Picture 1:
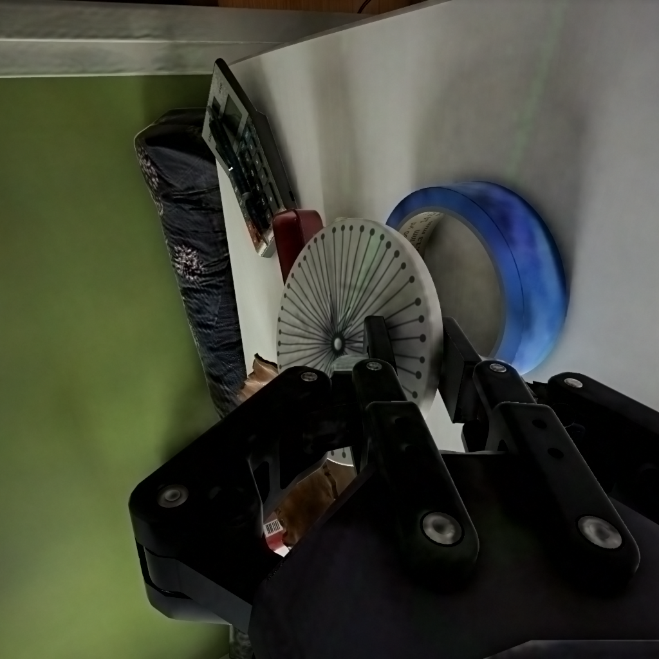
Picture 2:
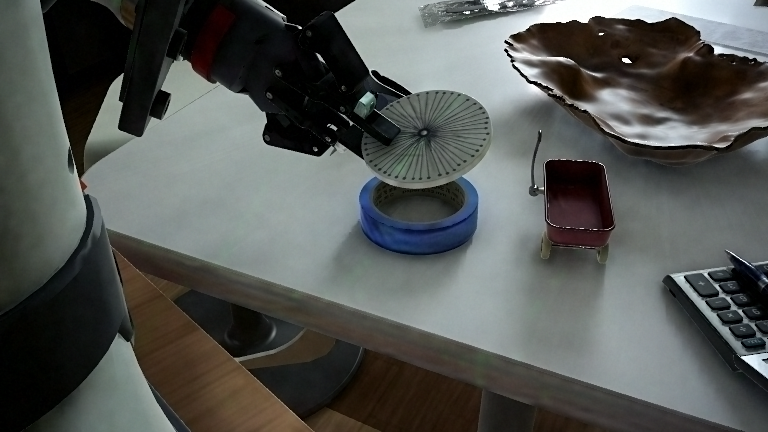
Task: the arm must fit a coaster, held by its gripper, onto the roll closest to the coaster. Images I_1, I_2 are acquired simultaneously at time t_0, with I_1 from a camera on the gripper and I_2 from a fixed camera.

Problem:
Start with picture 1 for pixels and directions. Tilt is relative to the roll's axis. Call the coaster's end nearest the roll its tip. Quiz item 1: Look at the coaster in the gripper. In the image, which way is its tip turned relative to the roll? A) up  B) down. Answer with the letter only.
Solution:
B
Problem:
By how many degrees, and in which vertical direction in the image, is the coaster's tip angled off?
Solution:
14° down
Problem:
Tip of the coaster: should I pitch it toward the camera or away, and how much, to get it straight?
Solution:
Toward, 14°
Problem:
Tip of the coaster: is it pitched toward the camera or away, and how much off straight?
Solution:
Away, 14°
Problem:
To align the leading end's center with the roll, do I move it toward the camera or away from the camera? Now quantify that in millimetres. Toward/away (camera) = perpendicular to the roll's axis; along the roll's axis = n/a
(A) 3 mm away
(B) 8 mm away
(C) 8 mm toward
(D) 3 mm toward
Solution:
C
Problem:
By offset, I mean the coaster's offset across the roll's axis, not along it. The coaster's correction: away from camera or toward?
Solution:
Toward the camera.
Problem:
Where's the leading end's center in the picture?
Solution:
[350, 341]
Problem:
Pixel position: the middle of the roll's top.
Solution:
[435, 294]
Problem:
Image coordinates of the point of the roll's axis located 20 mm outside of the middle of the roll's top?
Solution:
[400, 304]
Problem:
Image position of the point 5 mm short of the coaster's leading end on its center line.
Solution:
[341, 341]
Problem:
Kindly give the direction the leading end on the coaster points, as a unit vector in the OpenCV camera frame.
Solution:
[0.80, 0.02, 0.60]
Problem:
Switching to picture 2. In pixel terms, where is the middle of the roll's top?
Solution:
[418, 195]
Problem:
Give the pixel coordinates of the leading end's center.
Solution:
[427, 140]
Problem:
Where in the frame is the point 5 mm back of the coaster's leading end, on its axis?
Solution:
[426, 136]
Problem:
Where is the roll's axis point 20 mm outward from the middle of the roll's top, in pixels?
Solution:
[418, 174]
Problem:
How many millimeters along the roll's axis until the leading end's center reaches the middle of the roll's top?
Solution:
45 mm
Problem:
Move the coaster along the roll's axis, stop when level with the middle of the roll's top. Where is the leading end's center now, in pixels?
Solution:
[426, 189]
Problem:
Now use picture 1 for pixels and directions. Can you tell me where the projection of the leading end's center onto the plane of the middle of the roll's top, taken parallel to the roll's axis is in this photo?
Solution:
[431, 316]
